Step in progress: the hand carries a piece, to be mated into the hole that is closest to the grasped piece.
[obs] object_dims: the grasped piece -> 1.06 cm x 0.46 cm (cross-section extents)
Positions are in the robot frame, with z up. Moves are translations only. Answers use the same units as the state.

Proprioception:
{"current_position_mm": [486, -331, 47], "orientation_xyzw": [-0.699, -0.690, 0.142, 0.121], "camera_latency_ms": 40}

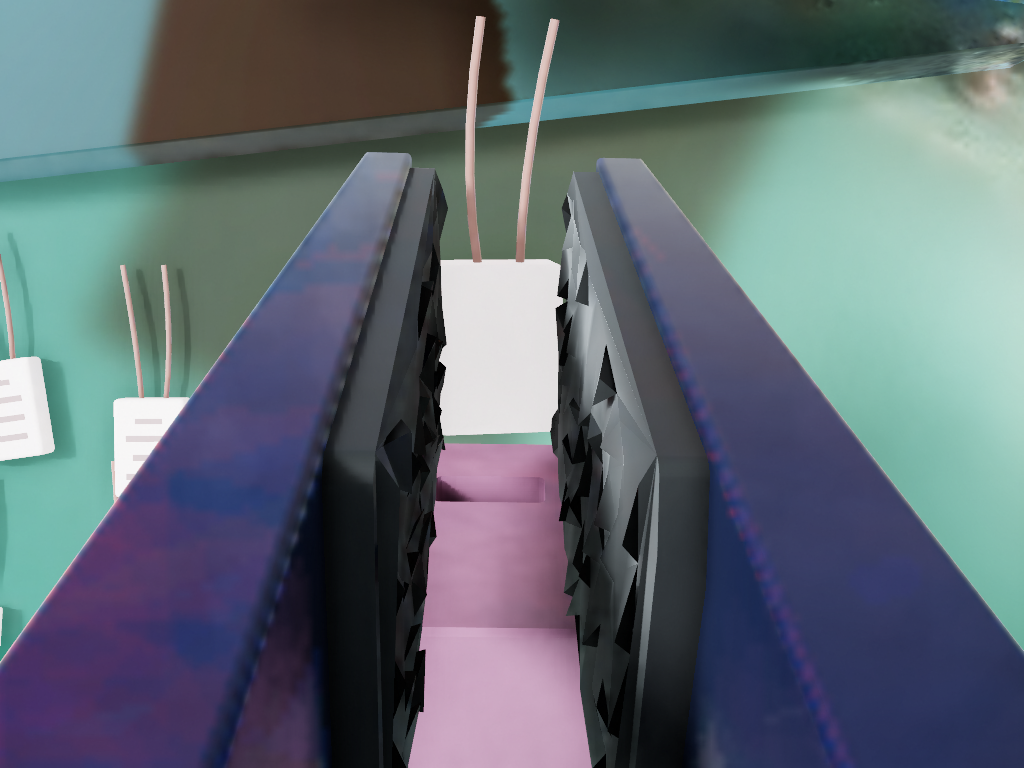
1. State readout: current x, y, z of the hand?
[486, -331, 47]
